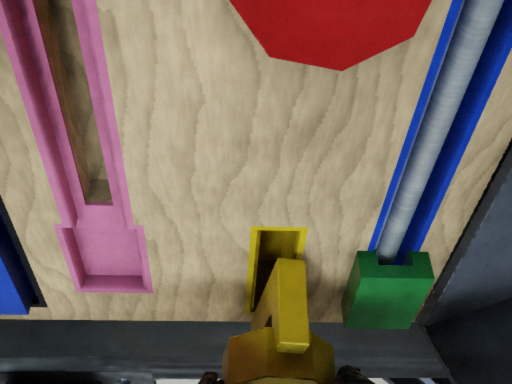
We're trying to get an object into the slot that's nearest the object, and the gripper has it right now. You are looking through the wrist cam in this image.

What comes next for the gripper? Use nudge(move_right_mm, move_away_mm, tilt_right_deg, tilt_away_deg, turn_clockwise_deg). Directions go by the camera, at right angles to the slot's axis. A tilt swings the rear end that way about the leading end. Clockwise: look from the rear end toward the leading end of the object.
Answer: nudge(-0.5, -6.0, 1, -2, -8)
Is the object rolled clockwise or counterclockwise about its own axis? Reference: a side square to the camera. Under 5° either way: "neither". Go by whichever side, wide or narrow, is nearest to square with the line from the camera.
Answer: clockwise
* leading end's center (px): (275, 292)
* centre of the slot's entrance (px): (273, 275)
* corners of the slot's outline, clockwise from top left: (258, 231), (299, 232), (284, 311), (251, 311)
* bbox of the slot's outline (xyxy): [251, 231, 299, 311]
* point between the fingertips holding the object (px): (278, 378)
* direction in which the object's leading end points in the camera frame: [0.00, -0.80, 0.60]
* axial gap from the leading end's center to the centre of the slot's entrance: 1.8 mm
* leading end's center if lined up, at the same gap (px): (273, 281)
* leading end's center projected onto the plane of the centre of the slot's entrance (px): (275, 287)
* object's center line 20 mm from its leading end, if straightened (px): (278, 364)
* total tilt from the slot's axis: 2.4°
